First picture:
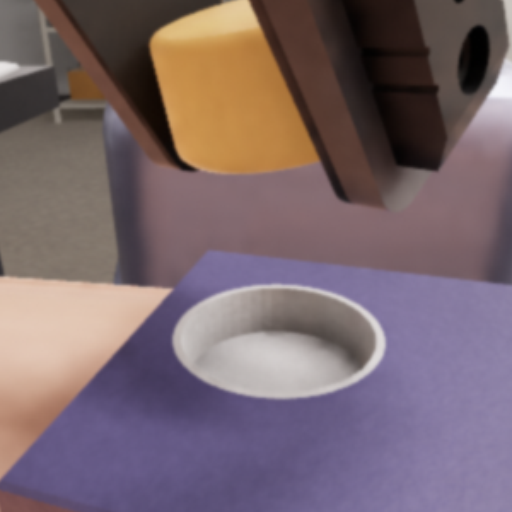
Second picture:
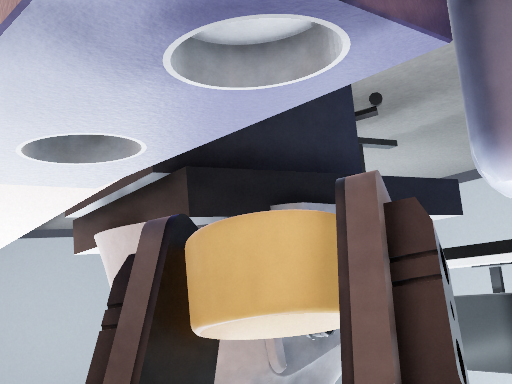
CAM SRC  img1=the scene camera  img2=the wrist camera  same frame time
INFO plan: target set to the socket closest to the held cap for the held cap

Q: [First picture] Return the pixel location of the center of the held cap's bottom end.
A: (284, 131)
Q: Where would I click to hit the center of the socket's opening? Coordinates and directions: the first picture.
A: (277, 332)
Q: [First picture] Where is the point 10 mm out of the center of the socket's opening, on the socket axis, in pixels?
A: (277, 279)
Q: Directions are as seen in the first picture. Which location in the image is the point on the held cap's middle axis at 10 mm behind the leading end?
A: (272, 58)
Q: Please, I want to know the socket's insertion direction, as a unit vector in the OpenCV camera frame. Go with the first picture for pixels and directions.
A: [0.04, 0.88, 0.47]
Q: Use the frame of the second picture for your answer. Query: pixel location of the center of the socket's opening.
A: (256, 57)
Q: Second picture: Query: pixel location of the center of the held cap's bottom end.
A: (270, 236)
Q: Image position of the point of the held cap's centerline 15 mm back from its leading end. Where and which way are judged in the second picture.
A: (279, 319)
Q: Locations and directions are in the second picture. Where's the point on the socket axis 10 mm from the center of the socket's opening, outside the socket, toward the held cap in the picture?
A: (261, 108)
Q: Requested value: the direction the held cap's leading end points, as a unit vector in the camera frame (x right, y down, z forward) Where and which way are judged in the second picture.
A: [-0.09, -0.93, 0.35]
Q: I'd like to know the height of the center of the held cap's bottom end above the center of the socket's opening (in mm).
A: 33.7 mm
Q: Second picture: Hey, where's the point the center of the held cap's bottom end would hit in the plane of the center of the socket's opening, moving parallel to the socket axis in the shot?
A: (253, 59)
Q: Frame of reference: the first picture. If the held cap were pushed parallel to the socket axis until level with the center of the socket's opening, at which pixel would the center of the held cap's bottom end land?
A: (281, 333)
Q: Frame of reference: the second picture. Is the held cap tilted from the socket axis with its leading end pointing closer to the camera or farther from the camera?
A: farther
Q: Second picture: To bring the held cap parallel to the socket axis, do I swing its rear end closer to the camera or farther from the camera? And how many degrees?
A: farther, 11°
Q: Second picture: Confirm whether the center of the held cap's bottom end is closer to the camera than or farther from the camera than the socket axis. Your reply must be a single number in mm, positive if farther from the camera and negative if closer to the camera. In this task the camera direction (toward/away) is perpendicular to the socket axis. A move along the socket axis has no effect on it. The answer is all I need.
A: 0.5
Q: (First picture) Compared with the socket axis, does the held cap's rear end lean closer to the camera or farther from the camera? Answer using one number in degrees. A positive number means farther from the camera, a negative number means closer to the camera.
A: -5
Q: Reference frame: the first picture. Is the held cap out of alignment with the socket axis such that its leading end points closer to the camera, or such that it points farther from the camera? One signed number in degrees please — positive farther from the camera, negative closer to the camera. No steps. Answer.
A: 5
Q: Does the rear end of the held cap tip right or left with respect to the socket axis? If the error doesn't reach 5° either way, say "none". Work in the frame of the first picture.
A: left
